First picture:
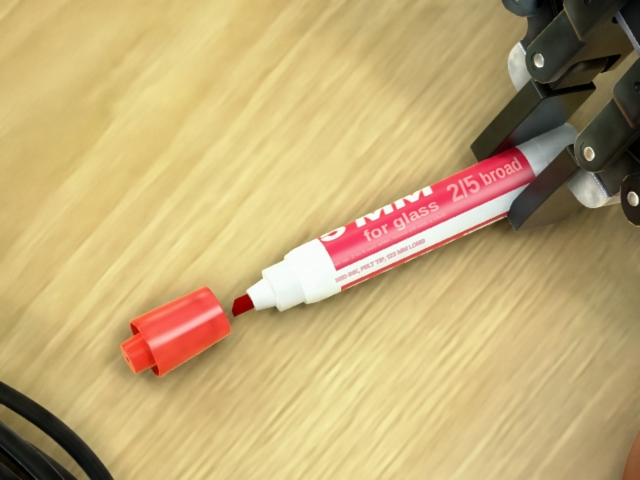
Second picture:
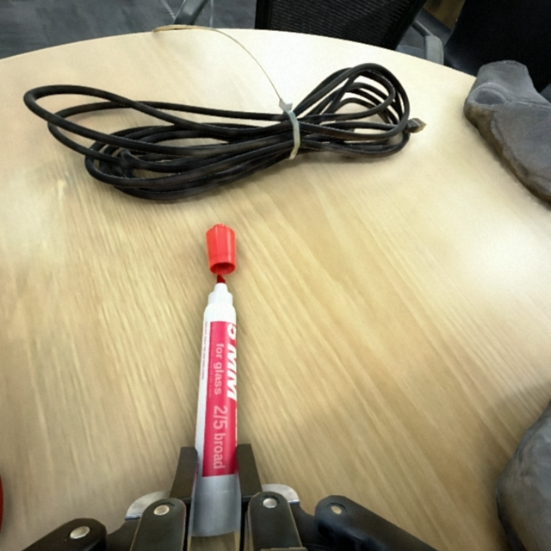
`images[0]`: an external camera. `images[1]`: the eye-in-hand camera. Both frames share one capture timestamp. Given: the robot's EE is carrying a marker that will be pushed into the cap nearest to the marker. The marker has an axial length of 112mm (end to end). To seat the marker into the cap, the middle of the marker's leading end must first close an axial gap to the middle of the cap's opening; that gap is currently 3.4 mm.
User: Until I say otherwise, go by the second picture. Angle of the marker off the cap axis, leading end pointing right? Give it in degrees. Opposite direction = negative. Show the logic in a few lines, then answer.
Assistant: Leading end at (219, 275)
50 mm back along its center line: (217, 364)
If it were straight, that would be at (225, 364)
The difference has a component of 8.5 px left
At about 2.11 px/mm, that's 8.5 / 2.11 = 4.0 mm
Its back end leans asin(4.0 / 50) = 5° that way, so its leading end points right
=> 5
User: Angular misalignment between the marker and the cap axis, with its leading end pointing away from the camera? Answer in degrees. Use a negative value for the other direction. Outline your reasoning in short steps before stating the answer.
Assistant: If it were straight, the marker would be seen about 60° from end-on
It's seen about 58° from end-on
Its back end leans 60 - 58 = 2° toward the camera, so its leading end points away from the camera
=> 2
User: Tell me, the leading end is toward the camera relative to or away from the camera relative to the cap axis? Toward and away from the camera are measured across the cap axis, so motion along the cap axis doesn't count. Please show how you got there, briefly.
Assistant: The second picture: leading end at (219, 275), cap at (222, 268)
The first picture: leading end at (231, 311), cap at (217, 309)
Let g be the gap along the axis, d the offset away from the second picture's camera, and s the offset to the right in the second picture
s ≈ -1.8 mm
In the second picture it looks 4.0 mm out along the axis: 0.86 g + 0.52 d = 4.0
In the first picture it looks 3.0 mm out along the axis: 0.99 g - 0.16 d - 0.04 s = 3.0
Solving: g = 3.3 mm, d = 2.2 mm
=> away
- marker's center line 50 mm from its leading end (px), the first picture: (389, 238)
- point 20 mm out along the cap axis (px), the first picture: (279, 276)
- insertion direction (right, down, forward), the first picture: [-0.86, 0.47, -0.23]
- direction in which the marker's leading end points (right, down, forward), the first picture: [-0.90, 0.41, -0.17]
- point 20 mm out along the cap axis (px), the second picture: (224, 300)
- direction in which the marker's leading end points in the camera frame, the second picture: [-0.07, -0.85, 0.52]
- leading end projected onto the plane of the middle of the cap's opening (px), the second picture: (219, 270)
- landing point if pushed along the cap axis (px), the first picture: (220, 317)
